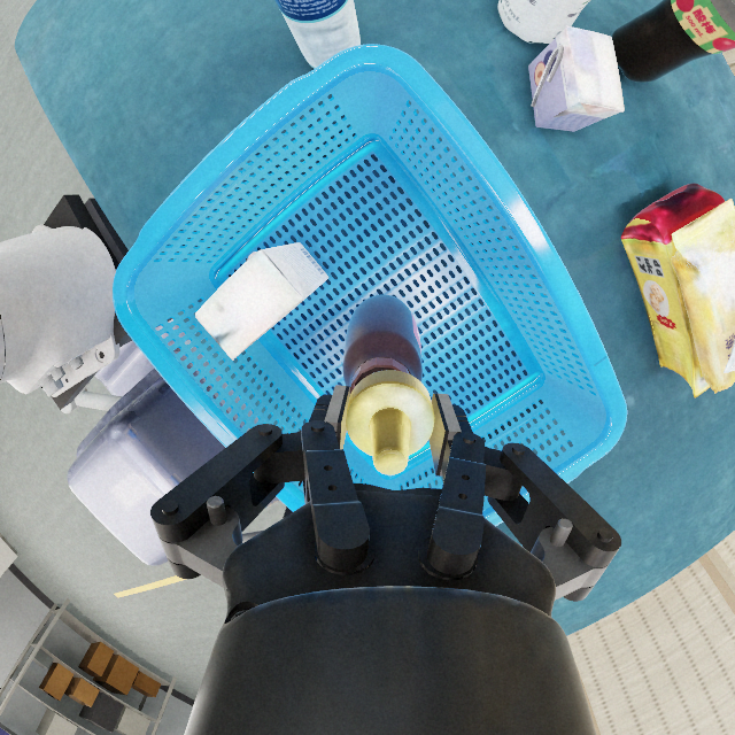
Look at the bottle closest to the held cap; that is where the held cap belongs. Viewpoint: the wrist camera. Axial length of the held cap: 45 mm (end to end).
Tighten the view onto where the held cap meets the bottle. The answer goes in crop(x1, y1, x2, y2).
crop(290, 310, 470, 490)
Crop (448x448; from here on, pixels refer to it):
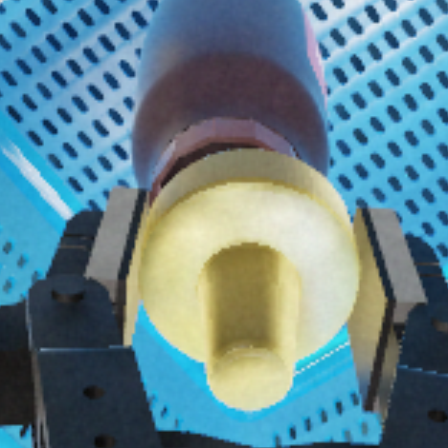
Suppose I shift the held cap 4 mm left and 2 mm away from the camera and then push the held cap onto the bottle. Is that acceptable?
Yes. It's already straight, so go ahead.
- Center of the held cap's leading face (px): (248, 244)
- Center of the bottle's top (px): (228, 210)
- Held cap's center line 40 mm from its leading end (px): (249, 362)
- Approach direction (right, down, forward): [0.05, -0.36, 0.93]
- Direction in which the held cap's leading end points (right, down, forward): [0.05, -0.36, 0.93]
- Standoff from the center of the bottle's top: 19 mm
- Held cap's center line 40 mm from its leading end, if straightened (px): (249, 361)
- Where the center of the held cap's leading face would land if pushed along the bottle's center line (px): (247, 203)
